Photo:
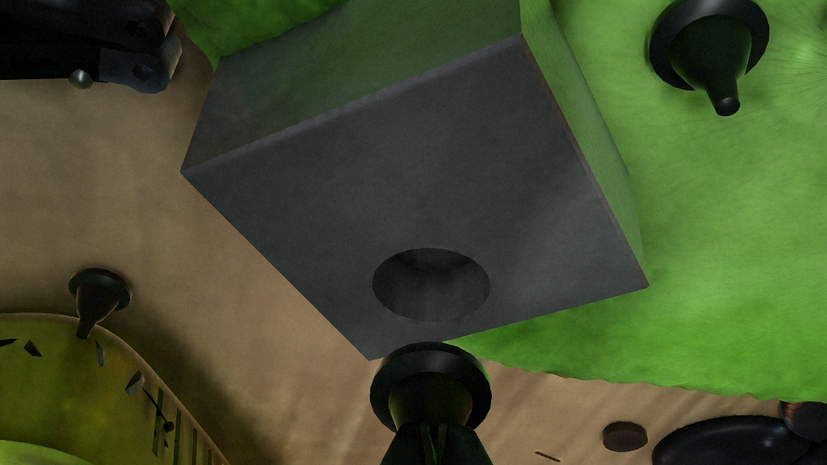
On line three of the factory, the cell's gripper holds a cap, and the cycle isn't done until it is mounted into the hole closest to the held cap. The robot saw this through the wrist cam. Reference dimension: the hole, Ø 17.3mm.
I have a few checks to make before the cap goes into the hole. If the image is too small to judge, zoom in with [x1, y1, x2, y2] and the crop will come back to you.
[290, 125, 630, 465]
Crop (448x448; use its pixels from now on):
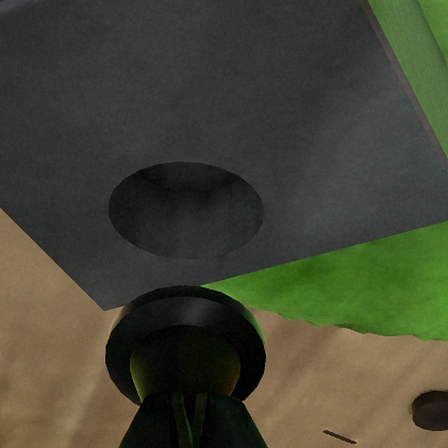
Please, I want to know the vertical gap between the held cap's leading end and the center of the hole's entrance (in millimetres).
16.9
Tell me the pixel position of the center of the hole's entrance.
(185, 213)
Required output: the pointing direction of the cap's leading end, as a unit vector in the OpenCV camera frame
[0.04, -0.51, 0.86]
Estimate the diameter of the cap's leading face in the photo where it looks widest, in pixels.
158
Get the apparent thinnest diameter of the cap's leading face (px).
120
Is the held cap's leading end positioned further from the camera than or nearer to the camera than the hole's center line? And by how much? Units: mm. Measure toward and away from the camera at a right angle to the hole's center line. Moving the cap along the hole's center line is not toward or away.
0.7 mm nearer
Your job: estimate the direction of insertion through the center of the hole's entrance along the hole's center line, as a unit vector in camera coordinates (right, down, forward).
[0.05, -0.74, 0.67]
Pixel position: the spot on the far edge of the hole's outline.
(184, 259)
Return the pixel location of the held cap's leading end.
(185, 341)
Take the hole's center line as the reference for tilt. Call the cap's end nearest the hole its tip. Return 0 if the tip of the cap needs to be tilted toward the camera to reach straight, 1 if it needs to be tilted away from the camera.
0
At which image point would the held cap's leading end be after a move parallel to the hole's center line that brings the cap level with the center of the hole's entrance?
(191, 209)
